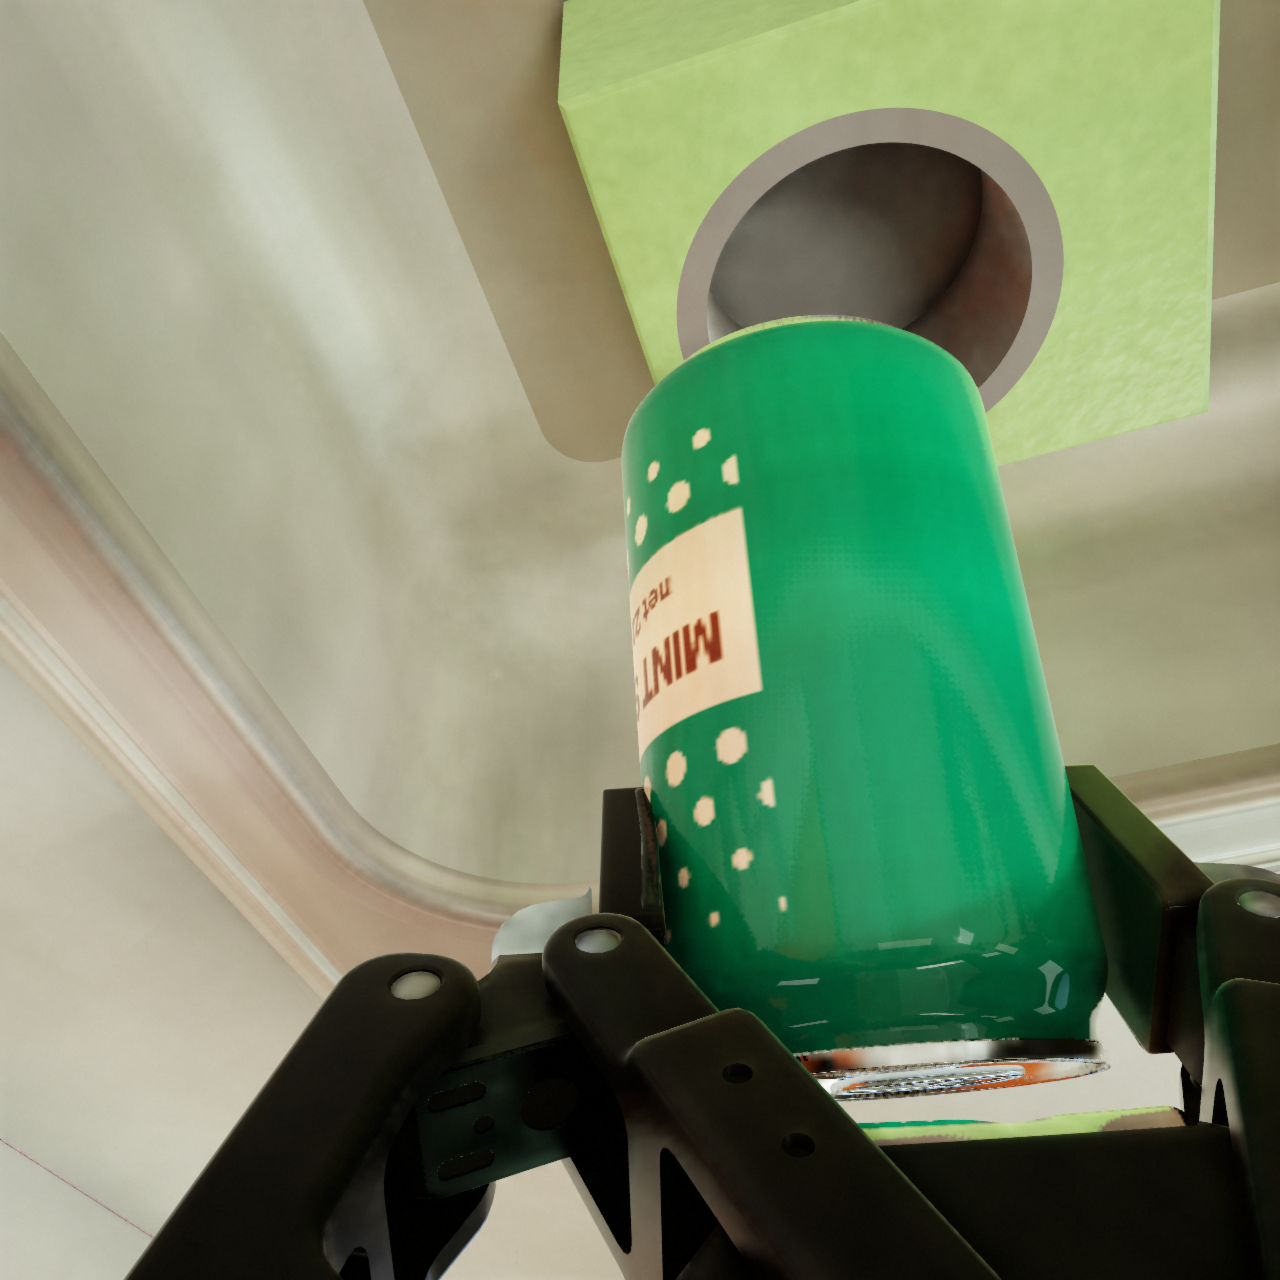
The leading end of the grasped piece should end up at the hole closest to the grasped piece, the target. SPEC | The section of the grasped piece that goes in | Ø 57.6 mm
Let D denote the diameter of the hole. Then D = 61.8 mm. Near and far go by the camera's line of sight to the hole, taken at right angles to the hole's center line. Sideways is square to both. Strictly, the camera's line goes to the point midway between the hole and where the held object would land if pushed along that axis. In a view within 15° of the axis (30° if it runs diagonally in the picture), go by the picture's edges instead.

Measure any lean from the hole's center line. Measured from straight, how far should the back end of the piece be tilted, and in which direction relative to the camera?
21°, toward the camera
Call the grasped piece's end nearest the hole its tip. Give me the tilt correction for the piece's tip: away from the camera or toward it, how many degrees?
Away from the camera, 21°
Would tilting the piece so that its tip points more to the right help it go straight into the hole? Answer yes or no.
no
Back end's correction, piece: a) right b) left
a
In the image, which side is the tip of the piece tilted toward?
Right
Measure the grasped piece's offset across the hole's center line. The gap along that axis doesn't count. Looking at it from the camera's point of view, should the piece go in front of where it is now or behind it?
behind
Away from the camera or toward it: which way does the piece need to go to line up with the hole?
away
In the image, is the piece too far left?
Yes
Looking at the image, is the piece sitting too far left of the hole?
Yes
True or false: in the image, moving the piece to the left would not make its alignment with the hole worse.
False
